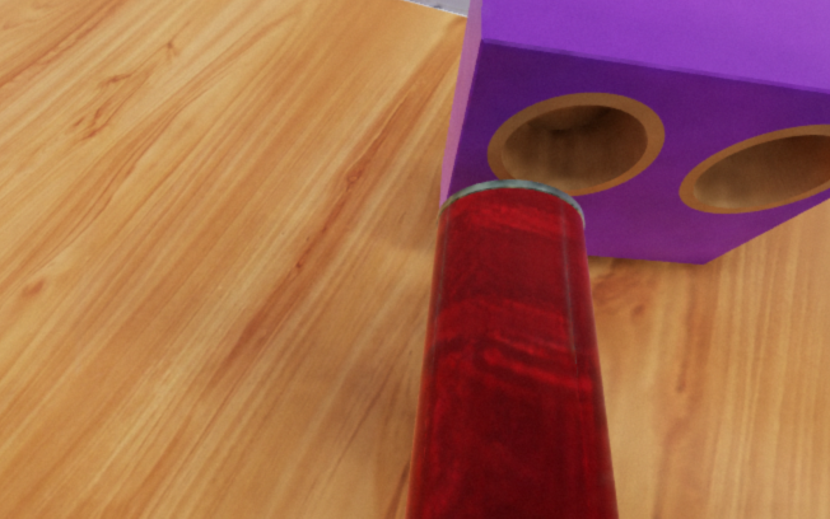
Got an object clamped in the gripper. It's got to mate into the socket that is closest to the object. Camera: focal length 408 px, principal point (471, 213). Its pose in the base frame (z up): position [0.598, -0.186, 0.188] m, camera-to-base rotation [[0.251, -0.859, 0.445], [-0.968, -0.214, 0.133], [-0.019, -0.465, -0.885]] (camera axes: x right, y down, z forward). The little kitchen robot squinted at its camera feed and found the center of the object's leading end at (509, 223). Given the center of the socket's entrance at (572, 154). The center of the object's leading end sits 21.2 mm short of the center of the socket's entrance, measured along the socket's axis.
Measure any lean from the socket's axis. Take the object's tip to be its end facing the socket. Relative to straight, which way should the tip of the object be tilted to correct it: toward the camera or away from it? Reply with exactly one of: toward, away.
toward
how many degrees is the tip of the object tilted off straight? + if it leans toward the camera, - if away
-6°
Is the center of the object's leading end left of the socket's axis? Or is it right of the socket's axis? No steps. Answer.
left
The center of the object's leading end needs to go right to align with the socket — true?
yes
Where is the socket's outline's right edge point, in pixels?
(646, 147)
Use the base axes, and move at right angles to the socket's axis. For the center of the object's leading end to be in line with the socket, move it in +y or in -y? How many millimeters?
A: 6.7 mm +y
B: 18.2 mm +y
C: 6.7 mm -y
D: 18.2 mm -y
D
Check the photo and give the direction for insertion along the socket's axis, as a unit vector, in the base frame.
[0.97, 0.23, 0.00]
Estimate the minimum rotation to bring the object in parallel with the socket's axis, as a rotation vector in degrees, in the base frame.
[1, -6, 2]
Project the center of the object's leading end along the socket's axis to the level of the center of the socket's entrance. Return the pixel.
(507, 161)
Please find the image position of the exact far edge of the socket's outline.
(570, 190)
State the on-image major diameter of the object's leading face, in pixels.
147 px
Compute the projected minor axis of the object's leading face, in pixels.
79 px
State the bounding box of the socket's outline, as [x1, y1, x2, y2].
[501, 105, 647, 190]
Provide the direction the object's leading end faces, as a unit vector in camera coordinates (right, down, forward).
[0.05, -0.83, 0.56]
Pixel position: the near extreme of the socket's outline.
(574, 105)
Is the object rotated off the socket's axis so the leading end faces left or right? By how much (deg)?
right, 1 deg
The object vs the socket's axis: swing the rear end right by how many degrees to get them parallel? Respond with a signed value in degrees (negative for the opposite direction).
1
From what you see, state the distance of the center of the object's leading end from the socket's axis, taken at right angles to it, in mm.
19.0 mm
